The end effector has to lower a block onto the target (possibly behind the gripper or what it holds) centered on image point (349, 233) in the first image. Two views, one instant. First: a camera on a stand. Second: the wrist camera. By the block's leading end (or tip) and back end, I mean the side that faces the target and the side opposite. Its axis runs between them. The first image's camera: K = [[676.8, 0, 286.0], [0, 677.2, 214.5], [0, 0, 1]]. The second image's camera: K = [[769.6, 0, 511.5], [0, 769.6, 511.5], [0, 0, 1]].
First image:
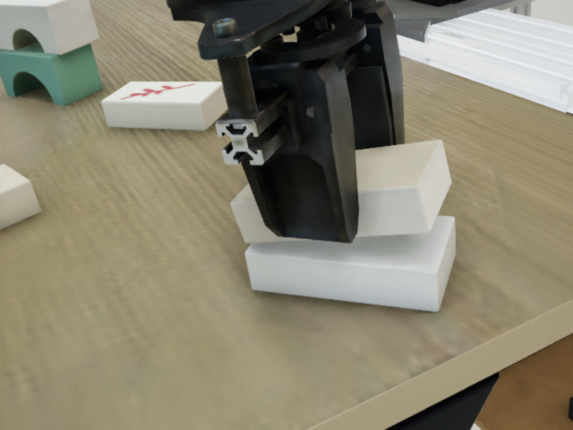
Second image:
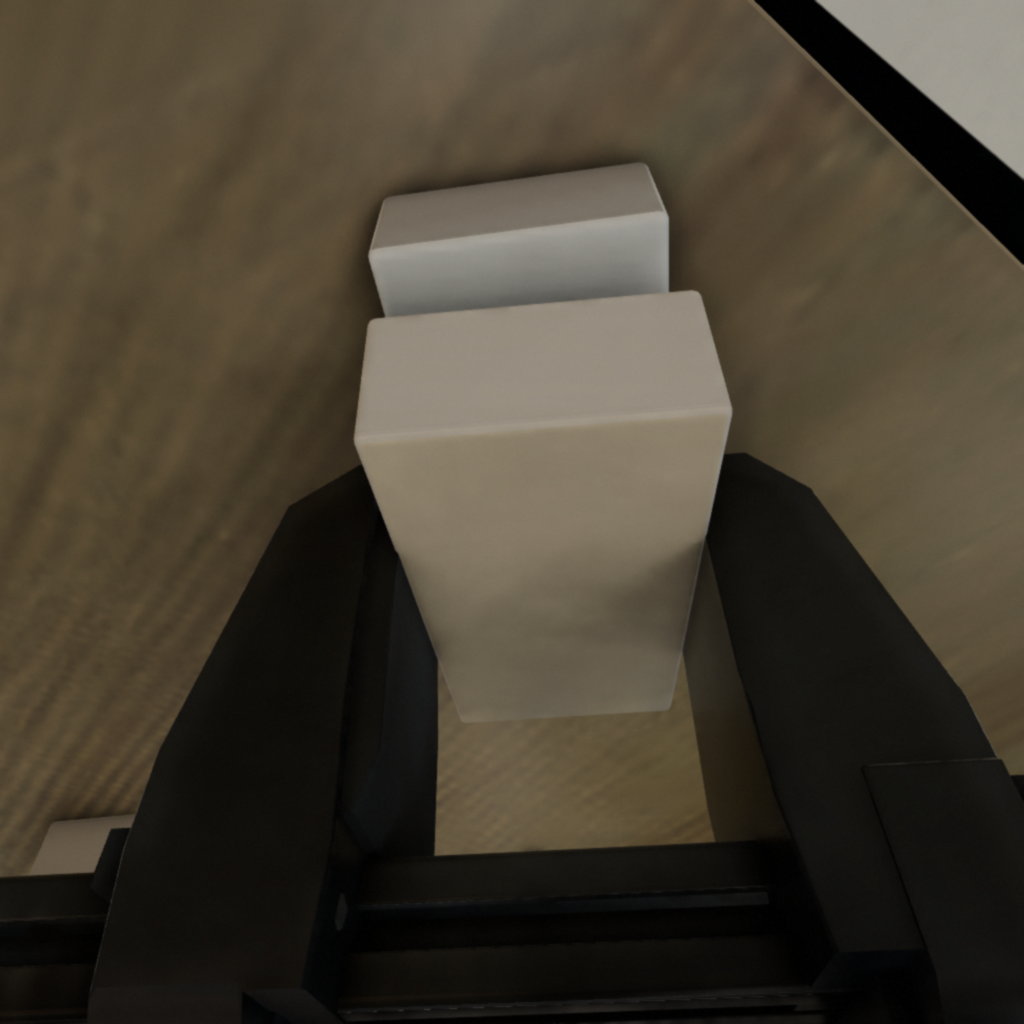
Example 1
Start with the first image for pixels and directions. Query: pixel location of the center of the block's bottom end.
(346, 214)

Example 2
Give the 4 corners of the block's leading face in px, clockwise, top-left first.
(281, 198), (452, 182), (430, 234), (244, 244)

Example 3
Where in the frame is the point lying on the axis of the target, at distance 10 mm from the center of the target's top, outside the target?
(347, 206)

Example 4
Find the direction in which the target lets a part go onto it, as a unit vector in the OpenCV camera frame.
[0.14, 0.86, 0.50]

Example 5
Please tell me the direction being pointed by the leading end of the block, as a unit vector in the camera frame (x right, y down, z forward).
[0.30, 0.86, 0.41]

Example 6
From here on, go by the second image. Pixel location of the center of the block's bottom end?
(548, 504)

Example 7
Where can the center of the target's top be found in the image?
(547, 463)

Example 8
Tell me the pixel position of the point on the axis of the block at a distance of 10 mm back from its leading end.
(553, 576)

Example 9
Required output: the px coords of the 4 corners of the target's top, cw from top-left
(362, 250), (672, 206), (670, 605), (468, 626)

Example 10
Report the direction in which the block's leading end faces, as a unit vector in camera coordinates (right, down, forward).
[-0.03, -0.80, 0.59]

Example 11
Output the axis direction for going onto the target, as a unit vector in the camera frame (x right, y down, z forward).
[-0.02, -0.68, 0.73]

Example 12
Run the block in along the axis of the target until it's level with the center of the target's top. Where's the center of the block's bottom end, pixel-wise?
(545, 467)

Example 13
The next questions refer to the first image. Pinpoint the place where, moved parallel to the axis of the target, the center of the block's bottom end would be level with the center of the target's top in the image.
(348, 233)

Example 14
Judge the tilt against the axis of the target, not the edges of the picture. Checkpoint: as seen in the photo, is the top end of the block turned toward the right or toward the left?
left

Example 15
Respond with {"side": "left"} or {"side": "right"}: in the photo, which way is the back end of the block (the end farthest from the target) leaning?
{"side": "left"}

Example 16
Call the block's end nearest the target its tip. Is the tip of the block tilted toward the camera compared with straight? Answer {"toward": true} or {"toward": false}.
{"toward": true}

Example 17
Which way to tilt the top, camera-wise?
Toward the camera.

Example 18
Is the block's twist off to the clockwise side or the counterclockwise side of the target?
clockwise

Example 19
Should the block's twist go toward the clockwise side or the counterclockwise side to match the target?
counterclockwise

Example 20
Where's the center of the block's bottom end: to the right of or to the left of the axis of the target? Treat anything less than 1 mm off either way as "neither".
neither

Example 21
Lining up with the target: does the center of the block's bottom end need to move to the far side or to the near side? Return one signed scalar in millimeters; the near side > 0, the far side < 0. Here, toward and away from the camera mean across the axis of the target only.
0.4

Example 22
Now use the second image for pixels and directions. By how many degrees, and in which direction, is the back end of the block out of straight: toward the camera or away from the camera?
11°, away from the camera

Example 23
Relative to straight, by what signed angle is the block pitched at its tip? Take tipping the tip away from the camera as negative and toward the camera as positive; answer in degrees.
+11°
